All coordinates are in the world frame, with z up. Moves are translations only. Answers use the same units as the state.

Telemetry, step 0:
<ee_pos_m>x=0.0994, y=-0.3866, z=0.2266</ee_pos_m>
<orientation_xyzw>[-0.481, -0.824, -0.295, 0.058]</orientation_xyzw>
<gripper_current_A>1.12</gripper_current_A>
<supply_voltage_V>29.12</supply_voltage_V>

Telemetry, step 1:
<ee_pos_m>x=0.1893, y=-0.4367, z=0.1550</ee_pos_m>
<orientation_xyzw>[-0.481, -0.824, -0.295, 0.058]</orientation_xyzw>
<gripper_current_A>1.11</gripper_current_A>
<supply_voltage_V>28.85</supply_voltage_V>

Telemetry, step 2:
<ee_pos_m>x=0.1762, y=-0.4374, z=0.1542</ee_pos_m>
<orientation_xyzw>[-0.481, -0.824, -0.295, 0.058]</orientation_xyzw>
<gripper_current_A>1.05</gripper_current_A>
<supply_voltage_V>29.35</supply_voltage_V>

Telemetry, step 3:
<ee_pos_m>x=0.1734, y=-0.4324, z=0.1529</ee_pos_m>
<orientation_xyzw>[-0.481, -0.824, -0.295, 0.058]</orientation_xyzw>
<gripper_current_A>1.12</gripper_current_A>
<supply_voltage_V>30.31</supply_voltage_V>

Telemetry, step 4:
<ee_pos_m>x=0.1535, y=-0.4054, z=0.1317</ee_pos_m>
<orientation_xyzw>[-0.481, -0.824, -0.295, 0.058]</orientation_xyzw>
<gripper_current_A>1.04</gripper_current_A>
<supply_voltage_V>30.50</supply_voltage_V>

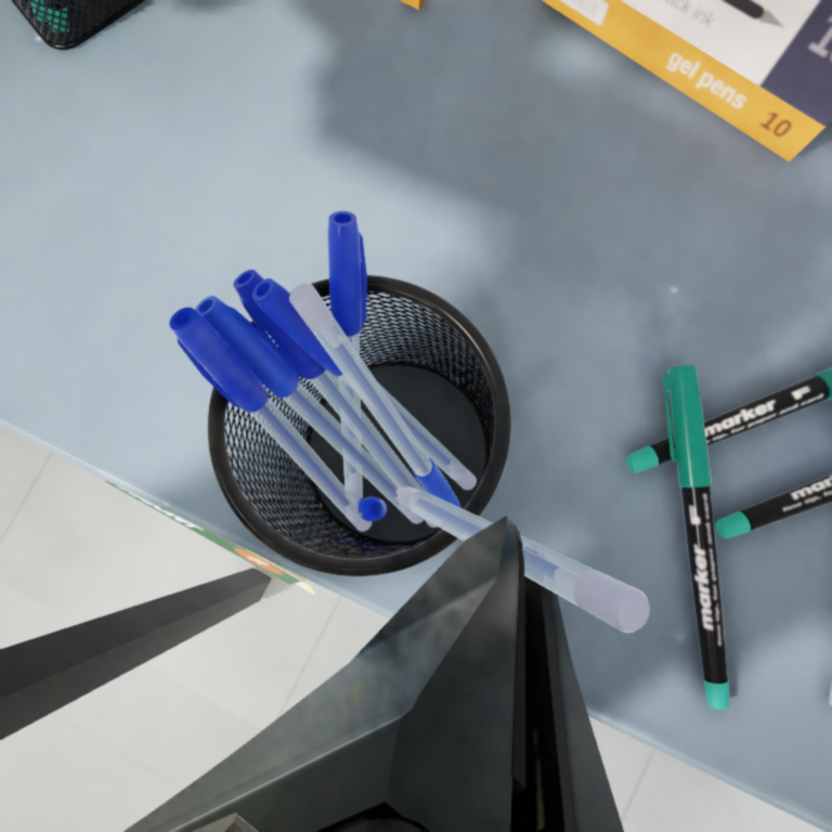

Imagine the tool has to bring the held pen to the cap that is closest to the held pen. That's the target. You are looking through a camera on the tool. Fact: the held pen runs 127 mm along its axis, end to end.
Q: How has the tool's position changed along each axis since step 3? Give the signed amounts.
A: x=-0.0199, y=0.0270, z=-0.0212
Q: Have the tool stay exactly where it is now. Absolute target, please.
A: x=0.1535, y=-0.4054, z=0.1317
